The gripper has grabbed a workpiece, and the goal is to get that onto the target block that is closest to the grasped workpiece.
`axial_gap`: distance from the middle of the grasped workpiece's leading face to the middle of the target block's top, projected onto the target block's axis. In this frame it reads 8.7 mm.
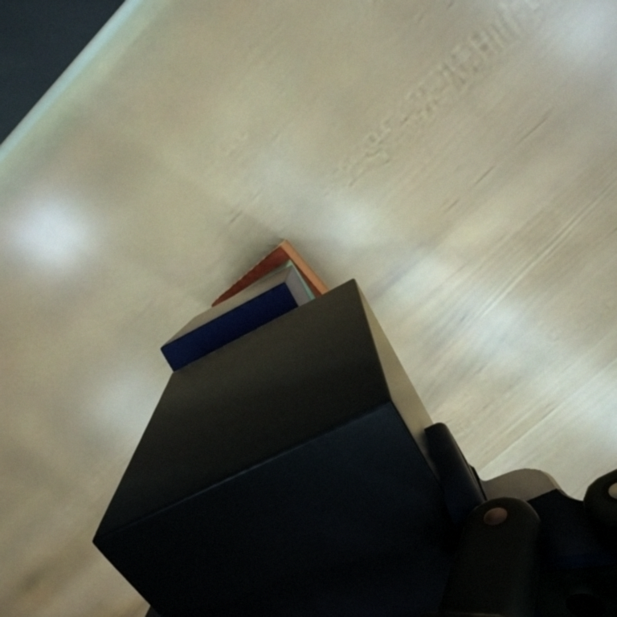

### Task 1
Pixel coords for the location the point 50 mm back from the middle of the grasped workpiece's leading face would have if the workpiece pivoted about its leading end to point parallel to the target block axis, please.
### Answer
[306, 486]
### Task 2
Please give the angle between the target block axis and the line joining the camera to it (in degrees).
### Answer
20°
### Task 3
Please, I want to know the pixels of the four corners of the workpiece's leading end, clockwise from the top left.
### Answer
[171, 372], [354, 277], [440, 436], [274, 511]
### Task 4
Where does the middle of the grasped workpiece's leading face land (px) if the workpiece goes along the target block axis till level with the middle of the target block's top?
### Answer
[310, 395]
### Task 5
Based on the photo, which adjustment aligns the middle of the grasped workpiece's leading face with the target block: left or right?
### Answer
Left
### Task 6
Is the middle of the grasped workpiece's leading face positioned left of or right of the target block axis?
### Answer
Right
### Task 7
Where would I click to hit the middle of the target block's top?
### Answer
[256, 377]
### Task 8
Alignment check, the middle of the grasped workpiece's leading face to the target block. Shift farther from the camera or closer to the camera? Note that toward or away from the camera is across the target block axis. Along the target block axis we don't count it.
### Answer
Closer
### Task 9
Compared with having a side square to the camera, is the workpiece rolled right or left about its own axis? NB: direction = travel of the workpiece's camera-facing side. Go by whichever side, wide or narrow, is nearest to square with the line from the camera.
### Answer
Left
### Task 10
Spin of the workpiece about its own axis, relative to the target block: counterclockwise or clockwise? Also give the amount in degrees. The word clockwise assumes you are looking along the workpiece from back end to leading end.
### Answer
Counterclockwise, 1°
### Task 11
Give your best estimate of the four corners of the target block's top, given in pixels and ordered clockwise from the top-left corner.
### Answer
[157, 348], [285, 280], [354, 405], [229, 467]
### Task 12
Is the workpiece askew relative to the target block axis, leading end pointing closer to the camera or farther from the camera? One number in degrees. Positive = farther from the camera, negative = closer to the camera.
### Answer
-10
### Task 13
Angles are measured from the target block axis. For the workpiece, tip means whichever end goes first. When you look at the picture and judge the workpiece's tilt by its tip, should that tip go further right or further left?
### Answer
The tip should go further right.
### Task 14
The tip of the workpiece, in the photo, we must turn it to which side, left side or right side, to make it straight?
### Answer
right
